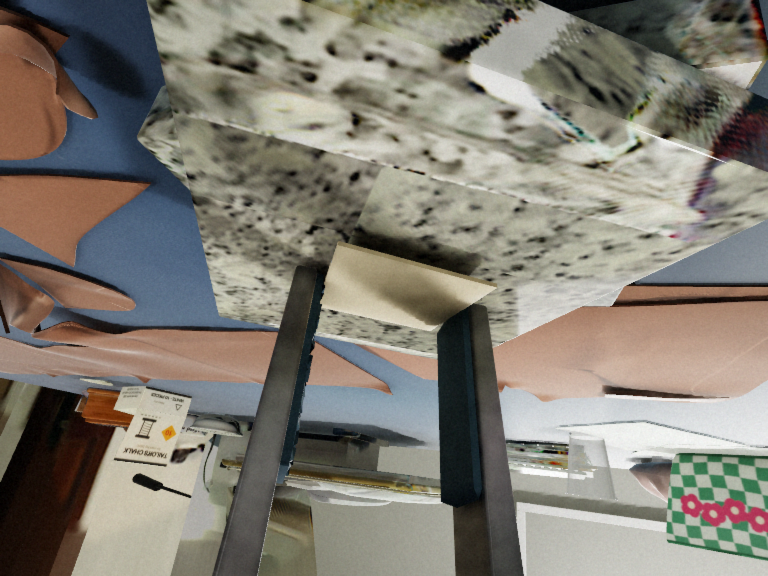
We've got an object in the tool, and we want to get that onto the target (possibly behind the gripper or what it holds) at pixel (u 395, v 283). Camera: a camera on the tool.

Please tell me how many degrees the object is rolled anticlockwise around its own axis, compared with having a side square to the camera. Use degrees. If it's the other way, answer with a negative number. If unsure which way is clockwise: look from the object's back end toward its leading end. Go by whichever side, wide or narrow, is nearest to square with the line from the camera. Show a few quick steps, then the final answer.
Across its leading end, its midline runs from [327, 274] to [459, 302]
Square to the camera, that would run from [327, 279] to [464, 297]
So it's rolled about 13° clockwise
=> -13
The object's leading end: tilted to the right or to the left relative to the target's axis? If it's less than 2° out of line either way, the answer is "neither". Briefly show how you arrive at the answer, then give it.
Leading end at [395, 288]
10 mm back along its center line: [391, 320]
If it were straight, that would be at [391, 320]
The difference has a component of 0.5 px to the left
At about 3.48 px/mm, that's 0.5 / 3.48 = 0.1 mm
Its back end leans asin(0.1 / 10) = 1° that way, so its leading end points to the right
=> neither
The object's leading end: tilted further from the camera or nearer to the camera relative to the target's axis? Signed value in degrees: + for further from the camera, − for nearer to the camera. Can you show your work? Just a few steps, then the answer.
If it were straight, the object would be seen about 66° from end-on
It's seen about 69° from end-on
Its back end leans 69 - 66 = 3° further from the camera, so its leading end points nearer to the camera
=> -3
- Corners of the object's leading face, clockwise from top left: [340, 236], [501, 274], [430, 322], [318, 299]
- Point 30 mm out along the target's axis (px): [384, 382]
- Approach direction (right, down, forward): [0.12, -0.91, 0.40]
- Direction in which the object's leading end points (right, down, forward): [0.13, -0.93, 0.35]
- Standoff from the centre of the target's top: 2.3 mm
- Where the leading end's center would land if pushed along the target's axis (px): [396, 281]
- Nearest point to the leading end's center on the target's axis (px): [395, 290]
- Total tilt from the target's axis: 3°
